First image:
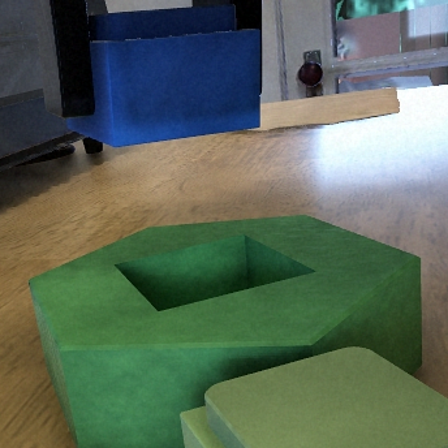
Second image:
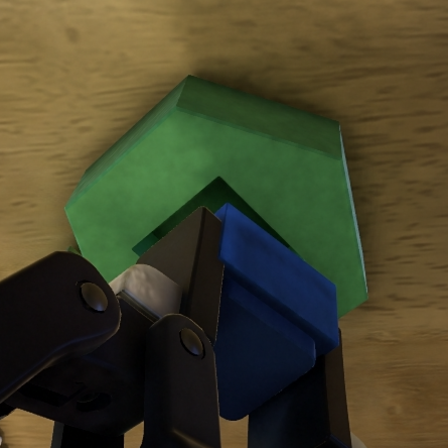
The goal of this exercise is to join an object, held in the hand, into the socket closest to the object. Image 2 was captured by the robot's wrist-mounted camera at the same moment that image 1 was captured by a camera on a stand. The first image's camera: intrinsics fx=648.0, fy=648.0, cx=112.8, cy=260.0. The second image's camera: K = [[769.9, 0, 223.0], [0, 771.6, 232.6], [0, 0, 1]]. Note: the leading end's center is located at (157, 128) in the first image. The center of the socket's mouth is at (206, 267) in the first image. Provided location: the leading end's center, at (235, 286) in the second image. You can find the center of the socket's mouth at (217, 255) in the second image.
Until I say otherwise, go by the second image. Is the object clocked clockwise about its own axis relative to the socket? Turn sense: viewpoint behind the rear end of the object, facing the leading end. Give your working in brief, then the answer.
Across its leading end, its midline runs from (179, 245) to (287, 324)
Matched to the socket, that would run from (184, 242) to (283, 327)
So it's rolled about 5° counterclockwise
Answer: no

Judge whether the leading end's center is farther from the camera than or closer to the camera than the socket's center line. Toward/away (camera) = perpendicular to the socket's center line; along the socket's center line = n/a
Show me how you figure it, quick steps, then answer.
The second image: leading end at (235, 286), socket at (217, 255)
The first image: leading end at (157, 128), socket at (206, 267)
Let g be the gap along the axis, d the offset away from the second image's camera, and s the offset to the right in the second image
s ≈ 5.4 mm
In the second image it looks 6.1 mm out along the axis: 0.53 g + 0.85 d - 0.02 s = 6.1
In the first image it looks 31.6 mm out along the axis: 0.94 g - 0.17 d + 0.29 s = 31.6
Solving: g = 29.9 mm, d = -11.3 mm
Answer: closer

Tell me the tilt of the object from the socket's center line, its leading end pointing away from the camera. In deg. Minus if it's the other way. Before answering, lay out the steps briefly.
Leading end at (235, 286)
20 mm back along its center line: (228, 348)
If it were straight, that would be at (227, 341)
The difference has a component of 6.8 px farther from the camera
At about 3.91 px/mm, that's 6.8 / 3.91 = 1.7 mm
Its rear end leans asin(1.7 / 20) = 5° that way, so its leading end points closer to the camera
Answer: -5

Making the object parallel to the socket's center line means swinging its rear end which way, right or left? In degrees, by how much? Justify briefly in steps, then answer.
Leading end at (235, 286)
20 mm back along its center line: (228, 348)
If it were straight, that would be at (227, 341)
The difference has a component of 2.4 px right
At about 4.93 px/mm, that's 2.4 / 4.93 = 0.5 mm
Its rear end leans asin(0.5 / 20) = 1° that way, so its leading end points left
Answer: 1 deg left

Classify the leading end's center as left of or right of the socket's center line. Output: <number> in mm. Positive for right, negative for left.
5.4

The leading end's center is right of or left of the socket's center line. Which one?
right

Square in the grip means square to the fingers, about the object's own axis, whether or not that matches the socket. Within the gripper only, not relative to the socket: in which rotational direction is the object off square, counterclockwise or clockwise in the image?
Counterclockwise

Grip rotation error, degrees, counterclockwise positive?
+5°

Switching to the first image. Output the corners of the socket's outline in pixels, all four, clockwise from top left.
(113, 264), (243, 234), (317, 271), (157, 311)

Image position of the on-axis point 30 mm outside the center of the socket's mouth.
(189, 128)

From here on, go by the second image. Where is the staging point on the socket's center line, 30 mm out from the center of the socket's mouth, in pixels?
(205, 323)

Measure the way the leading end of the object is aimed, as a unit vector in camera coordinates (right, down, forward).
[0.08, -0.57, 0.82]

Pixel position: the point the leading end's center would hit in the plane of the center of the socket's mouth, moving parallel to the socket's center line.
(244, 221)

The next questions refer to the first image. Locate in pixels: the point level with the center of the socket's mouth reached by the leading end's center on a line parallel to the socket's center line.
(175, 256)

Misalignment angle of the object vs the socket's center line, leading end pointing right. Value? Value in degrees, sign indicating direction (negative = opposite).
-5

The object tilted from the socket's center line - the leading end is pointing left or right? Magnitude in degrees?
5 deg left
